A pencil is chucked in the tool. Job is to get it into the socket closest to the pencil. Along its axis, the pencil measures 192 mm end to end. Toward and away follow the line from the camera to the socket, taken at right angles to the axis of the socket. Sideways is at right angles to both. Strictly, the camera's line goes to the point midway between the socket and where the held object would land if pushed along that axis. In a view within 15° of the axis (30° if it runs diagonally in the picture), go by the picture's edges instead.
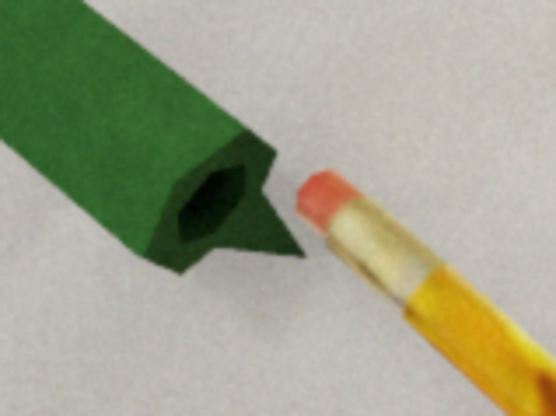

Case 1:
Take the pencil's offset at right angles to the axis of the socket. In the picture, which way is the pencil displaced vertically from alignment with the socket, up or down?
Up

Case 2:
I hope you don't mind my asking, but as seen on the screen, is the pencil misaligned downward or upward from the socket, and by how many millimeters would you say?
Upward, 8.5 mm

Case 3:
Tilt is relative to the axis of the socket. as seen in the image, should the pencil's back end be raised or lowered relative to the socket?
it should be raised.

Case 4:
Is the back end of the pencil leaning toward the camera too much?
No
